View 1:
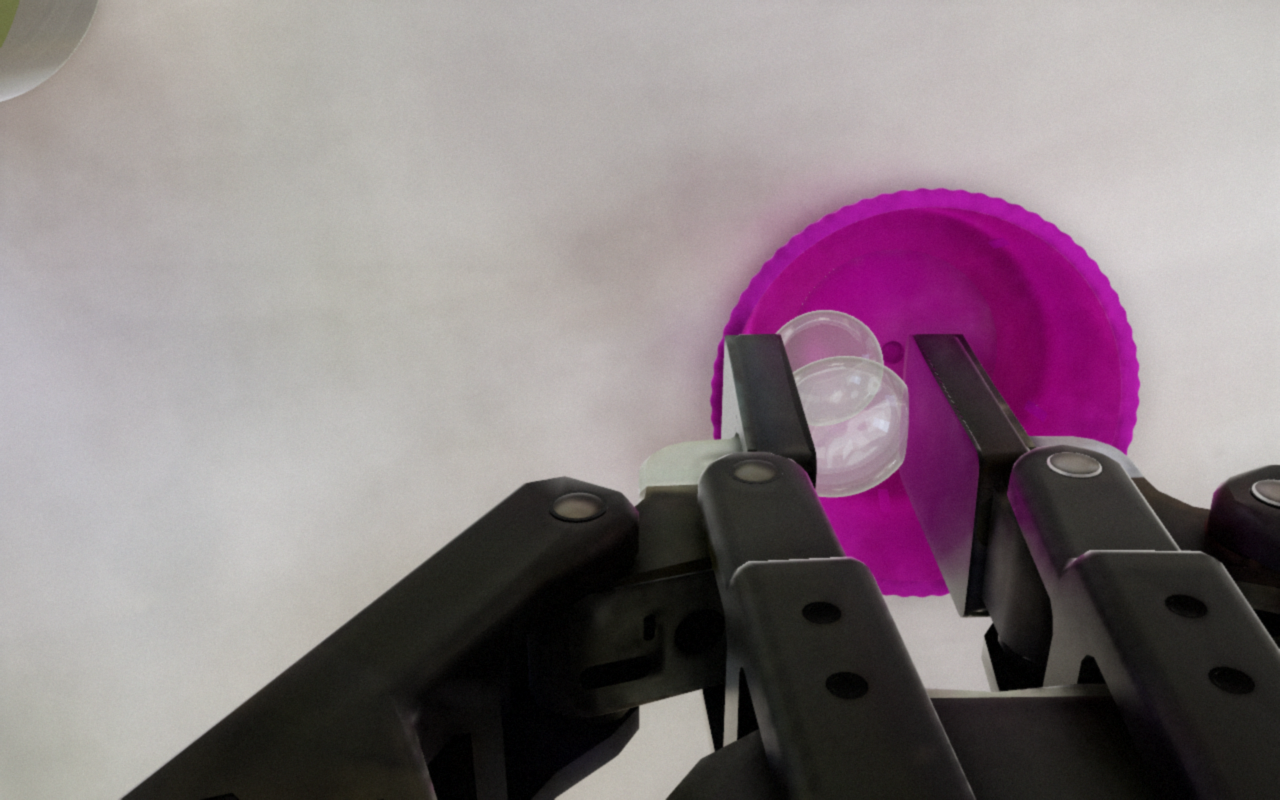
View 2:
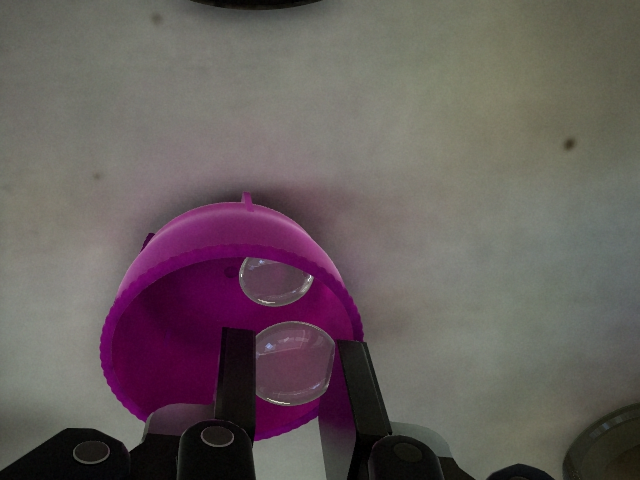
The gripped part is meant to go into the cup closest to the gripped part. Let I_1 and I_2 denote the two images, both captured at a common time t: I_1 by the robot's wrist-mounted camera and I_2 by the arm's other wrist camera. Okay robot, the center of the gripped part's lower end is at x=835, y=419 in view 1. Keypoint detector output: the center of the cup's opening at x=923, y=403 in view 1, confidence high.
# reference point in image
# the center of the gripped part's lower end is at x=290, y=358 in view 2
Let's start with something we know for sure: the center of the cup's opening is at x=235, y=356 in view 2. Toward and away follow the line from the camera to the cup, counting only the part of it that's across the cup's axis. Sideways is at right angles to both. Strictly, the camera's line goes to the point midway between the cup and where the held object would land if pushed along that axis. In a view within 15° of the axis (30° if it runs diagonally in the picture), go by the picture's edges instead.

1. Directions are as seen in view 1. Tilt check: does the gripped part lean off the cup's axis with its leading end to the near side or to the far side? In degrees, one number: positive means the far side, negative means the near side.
-11
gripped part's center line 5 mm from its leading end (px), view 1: x=841, y=436
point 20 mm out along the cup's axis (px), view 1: x=947, y=444
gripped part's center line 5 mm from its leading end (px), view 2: x=291, y=370
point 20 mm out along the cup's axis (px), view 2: x=238, y=423
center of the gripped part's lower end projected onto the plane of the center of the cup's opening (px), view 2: x=289, y=352
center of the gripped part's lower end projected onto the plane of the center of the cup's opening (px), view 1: x=834, y=416
